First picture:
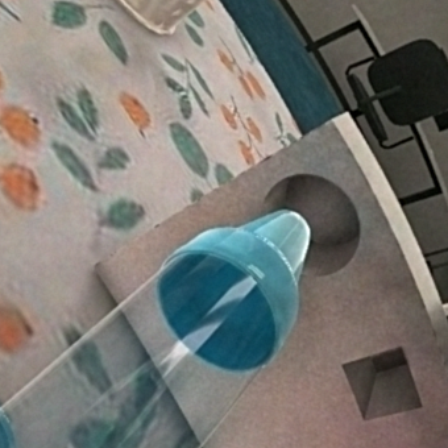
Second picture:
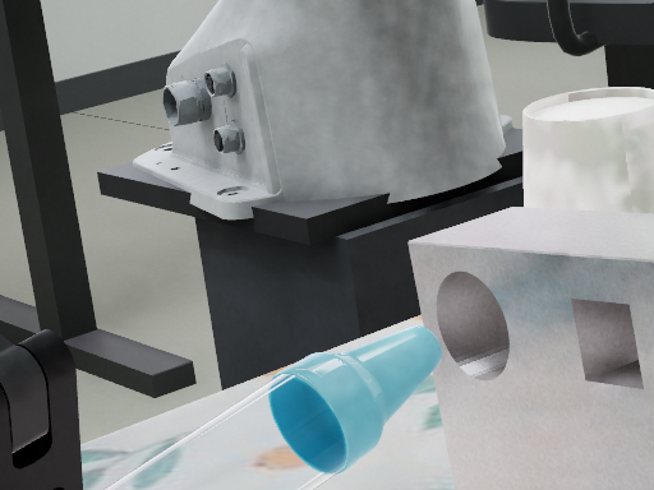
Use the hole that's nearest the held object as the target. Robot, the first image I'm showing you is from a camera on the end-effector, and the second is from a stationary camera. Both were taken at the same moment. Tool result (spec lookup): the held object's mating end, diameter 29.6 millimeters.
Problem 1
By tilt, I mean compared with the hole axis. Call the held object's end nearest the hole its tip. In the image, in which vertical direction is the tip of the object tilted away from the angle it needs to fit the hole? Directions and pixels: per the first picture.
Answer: Up
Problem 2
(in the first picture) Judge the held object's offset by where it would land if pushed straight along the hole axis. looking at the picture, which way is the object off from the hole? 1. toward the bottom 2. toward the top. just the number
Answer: 2
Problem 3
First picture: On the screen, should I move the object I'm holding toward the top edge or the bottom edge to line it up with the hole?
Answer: bottom
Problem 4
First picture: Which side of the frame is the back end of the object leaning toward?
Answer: Left
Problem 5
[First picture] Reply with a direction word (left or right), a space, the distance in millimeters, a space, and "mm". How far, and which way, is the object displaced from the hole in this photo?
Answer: left 3.3 mm
